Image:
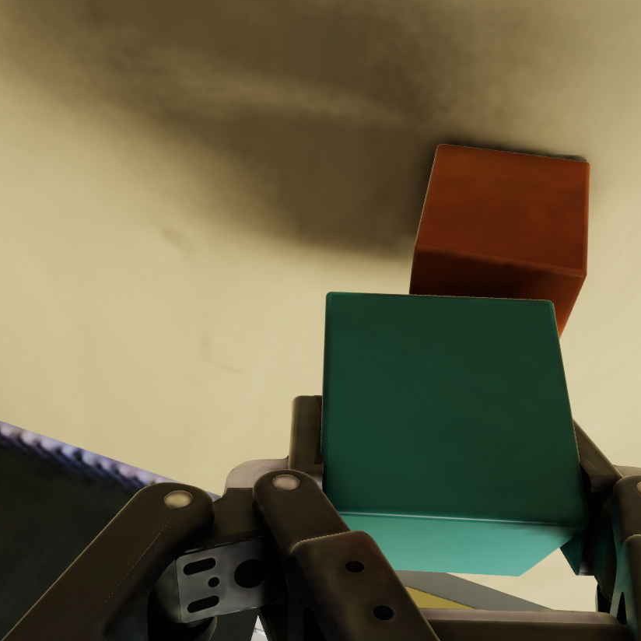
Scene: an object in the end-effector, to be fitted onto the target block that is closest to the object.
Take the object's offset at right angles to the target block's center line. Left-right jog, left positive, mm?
-13.5 mm
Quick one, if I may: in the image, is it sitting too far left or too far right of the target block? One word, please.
left
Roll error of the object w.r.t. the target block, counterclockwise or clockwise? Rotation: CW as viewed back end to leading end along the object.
Clockwise
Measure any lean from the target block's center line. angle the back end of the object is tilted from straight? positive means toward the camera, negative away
-6°
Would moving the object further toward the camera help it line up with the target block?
Yes
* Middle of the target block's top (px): (485, 312)
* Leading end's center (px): (423, 346)
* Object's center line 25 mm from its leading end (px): (427, 439)
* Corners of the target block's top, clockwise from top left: (413, 246), (590, 274), (548, 369), (401, 342)
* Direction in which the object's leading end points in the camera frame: [0.06, -0.87, 0.50]
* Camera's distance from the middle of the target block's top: 18.2 cm
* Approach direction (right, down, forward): [0.27, -0.79, 0.55]
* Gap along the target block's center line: 10.6 mm
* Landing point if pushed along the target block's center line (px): (430, 313)
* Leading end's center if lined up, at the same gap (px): (480, 346)
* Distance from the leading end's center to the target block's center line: 14.1 mm
